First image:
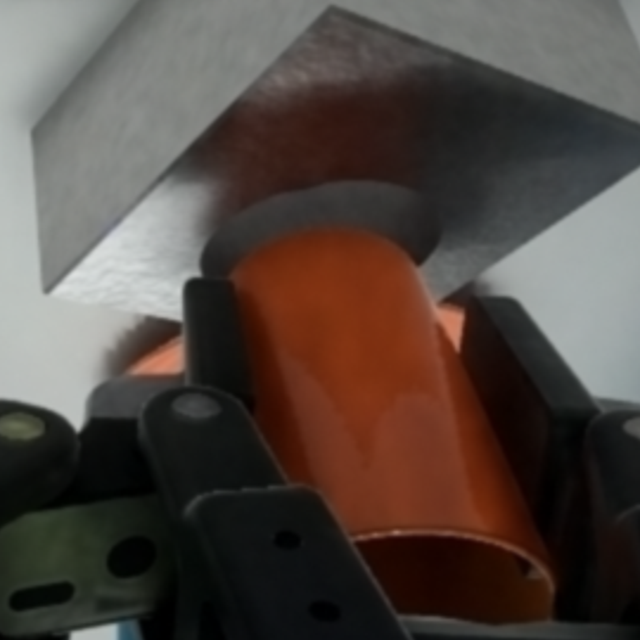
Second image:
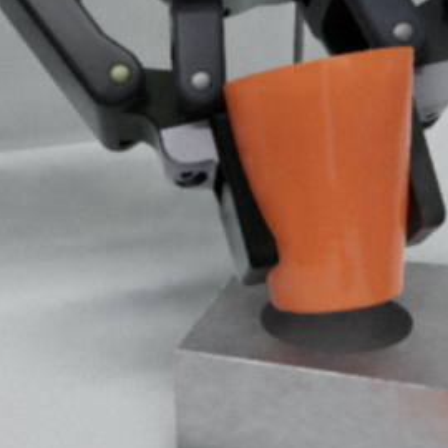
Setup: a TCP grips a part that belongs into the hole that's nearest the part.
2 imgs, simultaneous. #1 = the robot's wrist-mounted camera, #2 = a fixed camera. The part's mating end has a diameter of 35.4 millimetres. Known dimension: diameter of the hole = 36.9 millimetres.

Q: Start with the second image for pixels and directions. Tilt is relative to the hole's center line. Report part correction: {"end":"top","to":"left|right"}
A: {"end":"top","to":"right"}
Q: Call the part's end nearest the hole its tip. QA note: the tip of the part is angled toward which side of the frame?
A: Right
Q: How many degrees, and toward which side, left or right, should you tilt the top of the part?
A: 9 degrees, right
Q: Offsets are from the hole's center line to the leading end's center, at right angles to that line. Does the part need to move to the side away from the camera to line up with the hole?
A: Yes
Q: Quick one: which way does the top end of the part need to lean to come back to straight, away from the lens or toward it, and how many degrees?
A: Toward the lens, 12°
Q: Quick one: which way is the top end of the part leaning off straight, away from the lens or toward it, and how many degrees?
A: Away from the lens, 12°
